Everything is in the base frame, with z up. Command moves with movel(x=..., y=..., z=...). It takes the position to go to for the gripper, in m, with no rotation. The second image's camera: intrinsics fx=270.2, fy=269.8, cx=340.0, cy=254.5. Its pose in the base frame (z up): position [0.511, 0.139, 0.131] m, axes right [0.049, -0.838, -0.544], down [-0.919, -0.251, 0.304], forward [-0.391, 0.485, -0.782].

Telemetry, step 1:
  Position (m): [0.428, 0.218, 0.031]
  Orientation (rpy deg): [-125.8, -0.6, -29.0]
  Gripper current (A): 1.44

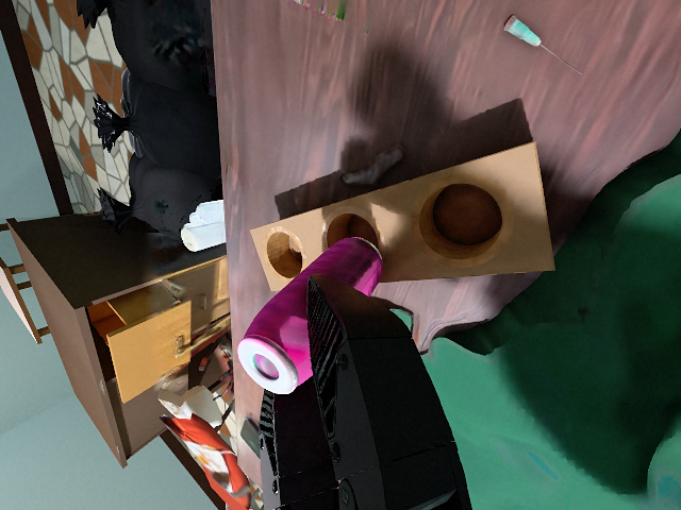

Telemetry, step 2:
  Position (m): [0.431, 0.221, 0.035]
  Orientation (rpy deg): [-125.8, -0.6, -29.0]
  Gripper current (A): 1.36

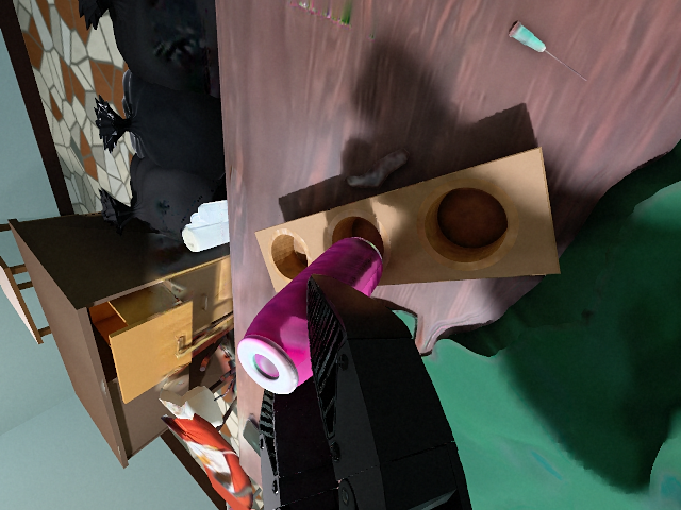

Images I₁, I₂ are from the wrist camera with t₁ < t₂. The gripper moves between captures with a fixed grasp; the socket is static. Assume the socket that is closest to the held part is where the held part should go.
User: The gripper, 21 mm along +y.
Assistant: movel(x=0.431, y=0.242, z=0.035)
